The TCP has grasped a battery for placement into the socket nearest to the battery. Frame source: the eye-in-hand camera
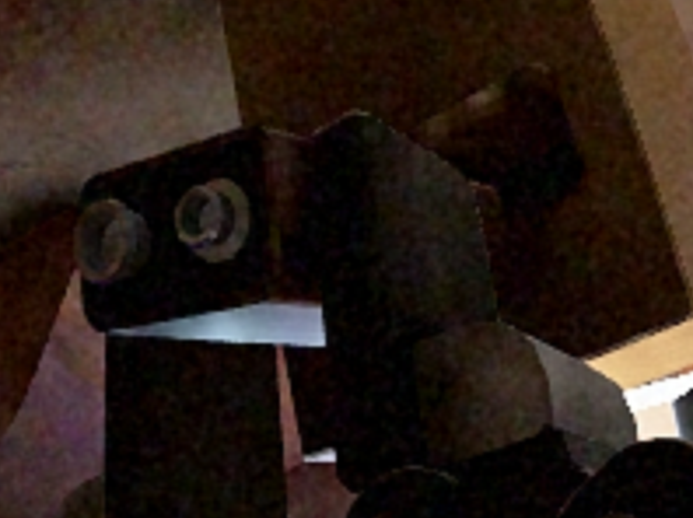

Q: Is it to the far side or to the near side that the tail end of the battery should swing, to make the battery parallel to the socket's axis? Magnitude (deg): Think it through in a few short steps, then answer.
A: Leading end at (420, 269)
30 mm back along its center line: (267, 248)
If it were straight, that would be at (254, 240)
The difference has a component of 13.7 px to the near side
At about 6.81 px/mm, that's 13.7 / 6.81 = 2.0 mm
Its tail end leans asin(2.0 / 30) = 4° that way, so its leading end points to the far side
Final answer: Far side, 4°
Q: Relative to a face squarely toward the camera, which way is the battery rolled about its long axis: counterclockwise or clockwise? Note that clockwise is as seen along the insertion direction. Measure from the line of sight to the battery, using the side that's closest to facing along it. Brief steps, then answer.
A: Across its leading end, its midline runs from (412, 204) to (427, 334)
Square to the camera, that would run from (429, 203) to (410, 335)
So it's rolled about 17° counterclockwise
Final answer: Counterclockwise
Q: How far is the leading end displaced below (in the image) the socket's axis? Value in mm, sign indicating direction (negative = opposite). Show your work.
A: Leading end at (420, 269), socket at (478, 164)
Gap along the axis ≈ 2.3 mm
Pushed straight in, it lands at (430, 270)
Its miss has a component of 113.8 px toward the bottom of the picture
Scale that way ≈ 7.93 px/mm
Offset = 113.8 / 7.93 = 14.4 mm
Final answer: 14.4
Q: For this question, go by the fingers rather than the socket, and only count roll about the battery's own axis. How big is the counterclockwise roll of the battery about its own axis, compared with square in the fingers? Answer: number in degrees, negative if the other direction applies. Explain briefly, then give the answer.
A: Across its leading end, its midline runs from (412, 204) to (427, 334)
Square in the fingers, that would run from (401, 209) to (439, 330)
So it's rolled about 12° clockwise
Final answer: -12
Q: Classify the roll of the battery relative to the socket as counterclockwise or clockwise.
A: Clockwise
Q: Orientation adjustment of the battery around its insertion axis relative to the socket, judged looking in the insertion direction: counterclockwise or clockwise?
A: counterclockwise
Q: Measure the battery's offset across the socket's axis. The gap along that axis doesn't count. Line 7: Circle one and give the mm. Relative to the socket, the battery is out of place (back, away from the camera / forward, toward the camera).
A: Back, away from the camera, 3.4 mm
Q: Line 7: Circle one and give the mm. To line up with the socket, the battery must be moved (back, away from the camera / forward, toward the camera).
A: Forward, toward the camera, 3.4 mm
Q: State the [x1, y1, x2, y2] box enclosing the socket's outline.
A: [380, 53, 589, 270]
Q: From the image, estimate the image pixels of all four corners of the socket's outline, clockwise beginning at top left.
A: (380, 145), (546, 53), (589, 185), (410, 270)
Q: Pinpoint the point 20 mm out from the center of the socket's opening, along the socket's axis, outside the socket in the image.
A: (381, 136)
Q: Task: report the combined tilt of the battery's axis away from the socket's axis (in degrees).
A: 4°
